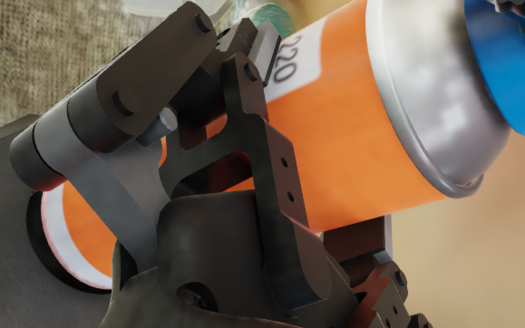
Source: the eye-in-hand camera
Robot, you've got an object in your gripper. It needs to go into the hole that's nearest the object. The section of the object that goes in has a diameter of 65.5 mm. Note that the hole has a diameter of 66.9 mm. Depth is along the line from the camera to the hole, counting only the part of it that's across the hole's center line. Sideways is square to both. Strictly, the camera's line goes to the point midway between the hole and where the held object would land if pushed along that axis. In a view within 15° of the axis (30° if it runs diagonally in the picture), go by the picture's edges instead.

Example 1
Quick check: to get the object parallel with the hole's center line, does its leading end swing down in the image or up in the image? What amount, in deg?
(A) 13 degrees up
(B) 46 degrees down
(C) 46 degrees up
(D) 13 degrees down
D
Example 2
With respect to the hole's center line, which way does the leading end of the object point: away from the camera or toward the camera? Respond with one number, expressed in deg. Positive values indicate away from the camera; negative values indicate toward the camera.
-5
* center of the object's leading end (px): [101, 220]
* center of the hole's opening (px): [95, 226]
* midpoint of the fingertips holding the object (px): [306, 127]
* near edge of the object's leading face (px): [58, 263]
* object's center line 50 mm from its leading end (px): [173, 191]
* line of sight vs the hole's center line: 32 degrees
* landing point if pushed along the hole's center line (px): [95, 226]
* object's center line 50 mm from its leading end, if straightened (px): [150, 174]
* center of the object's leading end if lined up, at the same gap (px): [101, 220]
